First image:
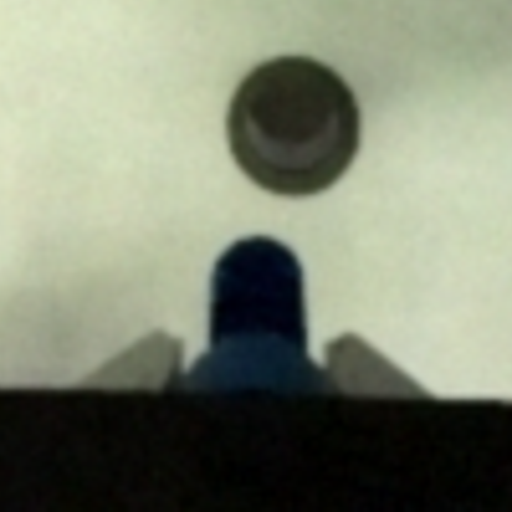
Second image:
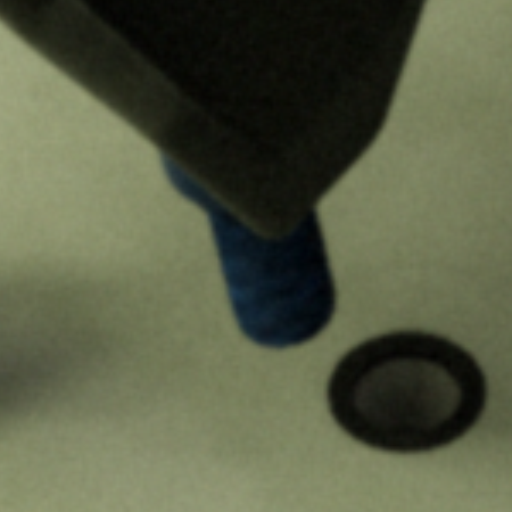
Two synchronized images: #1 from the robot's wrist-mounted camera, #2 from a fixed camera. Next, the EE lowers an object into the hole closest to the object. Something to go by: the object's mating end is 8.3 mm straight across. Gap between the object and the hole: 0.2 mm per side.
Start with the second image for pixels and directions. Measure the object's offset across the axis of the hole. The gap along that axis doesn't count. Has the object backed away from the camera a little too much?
No
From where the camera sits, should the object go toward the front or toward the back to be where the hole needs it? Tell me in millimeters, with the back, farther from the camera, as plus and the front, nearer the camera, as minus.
+2.5 mm
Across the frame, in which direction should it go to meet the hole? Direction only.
right
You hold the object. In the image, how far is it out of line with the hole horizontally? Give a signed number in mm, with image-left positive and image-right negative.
+9.4 mm
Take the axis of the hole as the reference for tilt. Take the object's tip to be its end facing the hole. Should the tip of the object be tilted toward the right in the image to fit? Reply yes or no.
no
